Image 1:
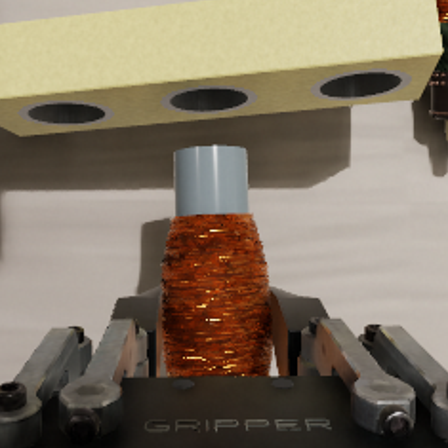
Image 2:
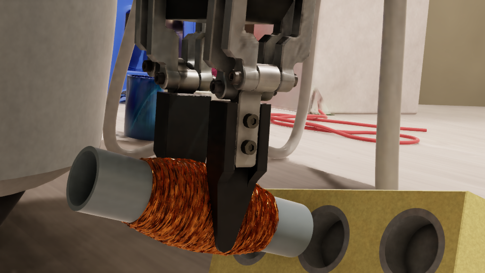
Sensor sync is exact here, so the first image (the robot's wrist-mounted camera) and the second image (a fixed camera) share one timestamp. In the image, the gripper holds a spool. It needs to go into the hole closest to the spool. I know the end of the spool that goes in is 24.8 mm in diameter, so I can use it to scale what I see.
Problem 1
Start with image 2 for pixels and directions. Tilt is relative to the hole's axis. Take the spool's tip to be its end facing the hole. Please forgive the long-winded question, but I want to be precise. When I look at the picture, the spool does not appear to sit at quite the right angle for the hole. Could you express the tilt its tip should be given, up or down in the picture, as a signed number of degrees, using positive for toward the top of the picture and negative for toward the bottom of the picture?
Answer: -3.7°
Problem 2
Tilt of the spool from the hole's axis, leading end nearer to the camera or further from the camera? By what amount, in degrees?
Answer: 0.8° nearer
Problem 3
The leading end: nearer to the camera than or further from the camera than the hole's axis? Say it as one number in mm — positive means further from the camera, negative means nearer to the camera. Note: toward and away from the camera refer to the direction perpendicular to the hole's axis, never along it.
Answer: 0.6
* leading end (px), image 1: x=209, y=151
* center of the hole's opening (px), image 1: x=209, y=100
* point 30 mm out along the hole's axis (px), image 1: x=213, y=185
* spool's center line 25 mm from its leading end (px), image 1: x=212, y=225
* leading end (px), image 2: x=294, y=230
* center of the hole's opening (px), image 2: x=322, y=239
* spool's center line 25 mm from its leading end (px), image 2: x=252, y=219
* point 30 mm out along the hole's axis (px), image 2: x=276, y=224
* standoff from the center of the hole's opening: 18.2 mm
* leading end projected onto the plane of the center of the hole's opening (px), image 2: x=321, y=239
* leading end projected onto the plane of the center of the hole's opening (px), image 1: x=207, y=100
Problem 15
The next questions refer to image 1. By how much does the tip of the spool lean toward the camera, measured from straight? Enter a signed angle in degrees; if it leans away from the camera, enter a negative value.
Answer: 3.7°
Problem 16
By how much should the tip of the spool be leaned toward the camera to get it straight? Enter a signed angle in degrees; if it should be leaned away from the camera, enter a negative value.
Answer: -3.7°
